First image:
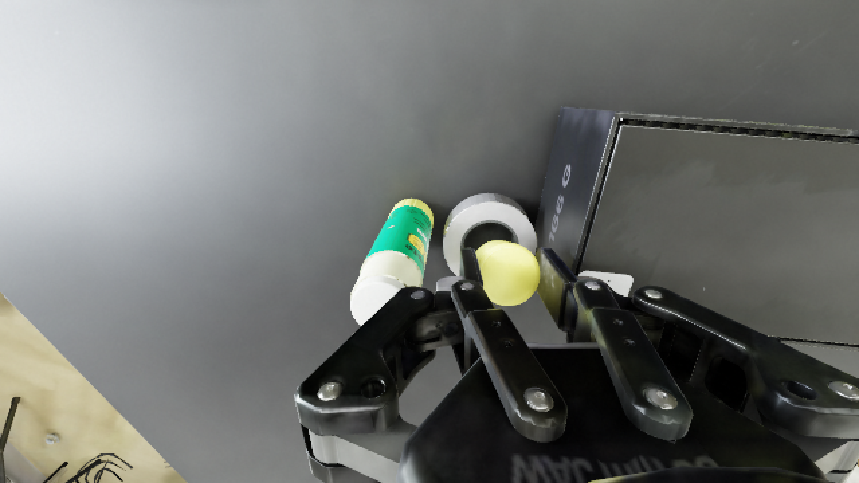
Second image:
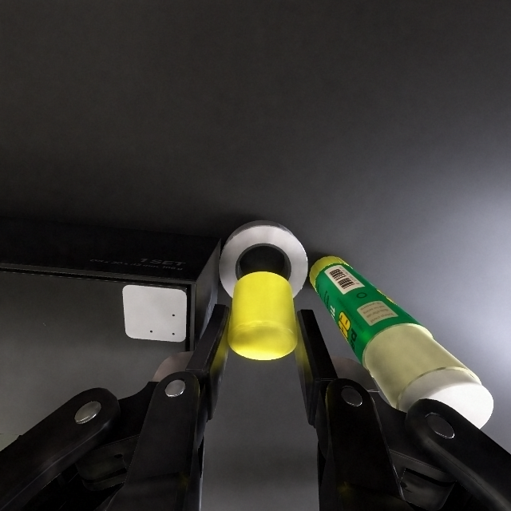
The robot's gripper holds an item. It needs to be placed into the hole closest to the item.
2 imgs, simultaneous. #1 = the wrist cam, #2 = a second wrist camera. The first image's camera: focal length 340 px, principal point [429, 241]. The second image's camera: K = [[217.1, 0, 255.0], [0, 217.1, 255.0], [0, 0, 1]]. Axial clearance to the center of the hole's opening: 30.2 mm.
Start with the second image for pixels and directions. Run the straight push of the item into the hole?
Not yet. Tilt the item's back end 5 deg right and 21 deg toward the camera, pivoting on its leading end. Shift the item 0.002 m right. Then slide it straight in.
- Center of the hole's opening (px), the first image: [489, 247]
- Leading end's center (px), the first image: [498, 267]
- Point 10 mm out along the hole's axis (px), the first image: [491, 253]
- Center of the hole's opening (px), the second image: [263, 270]
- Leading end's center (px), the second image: [262, 292]
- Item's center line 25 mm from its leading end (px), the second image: [262, 335]
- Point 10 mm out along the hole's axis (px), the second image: [264, 276]
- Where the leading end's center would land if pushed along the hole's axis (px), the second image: [260, 271]
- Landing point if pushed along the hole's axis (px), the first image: [492, 246]
